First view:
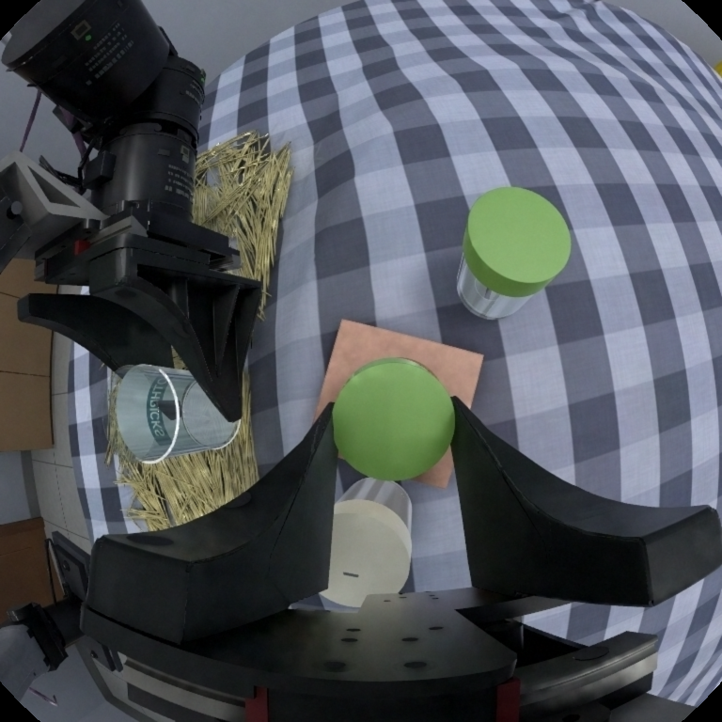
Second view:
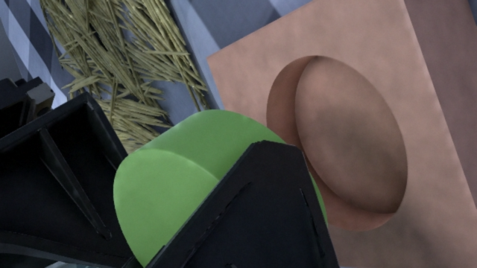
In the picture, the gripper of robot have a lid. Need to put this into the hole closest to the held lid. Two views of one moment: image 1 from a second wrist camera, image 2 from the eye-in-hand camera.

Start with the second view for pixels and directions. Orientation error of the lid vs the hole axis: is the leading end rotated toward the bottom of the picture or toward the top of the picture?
up
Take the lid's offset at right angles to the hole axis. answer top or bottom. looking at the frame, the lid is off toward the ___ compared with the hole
bottom
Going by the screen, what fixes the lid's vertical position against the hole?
Bring it higher
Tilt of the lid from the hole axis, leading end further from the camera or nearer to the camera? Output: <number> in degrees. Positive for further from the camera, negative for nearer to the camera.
8
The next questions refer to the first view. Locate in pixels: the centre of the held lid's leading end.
[391, 411]
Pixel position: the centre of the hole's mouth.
[397, 405]
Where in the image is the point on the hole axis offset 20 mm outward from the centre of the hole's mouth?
[394, 405]
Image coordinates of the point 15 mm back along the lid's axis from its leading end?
[393, 420]
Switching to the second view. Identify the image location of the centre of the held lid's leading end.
[242, 197]
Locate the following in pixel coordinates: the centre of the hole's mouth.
[328, 145]
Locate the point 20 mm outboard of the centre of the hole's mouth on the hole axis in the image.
[278, 169]
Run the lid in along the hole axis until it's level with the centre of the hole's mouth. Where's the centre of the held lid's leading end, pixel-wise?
[332, 152]
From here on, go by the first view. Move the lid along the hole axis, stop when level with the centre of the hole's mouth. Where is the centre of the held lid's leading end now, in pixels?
[397, 409]
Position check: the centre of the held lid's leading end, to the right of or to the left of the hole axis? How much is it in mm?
0 mm
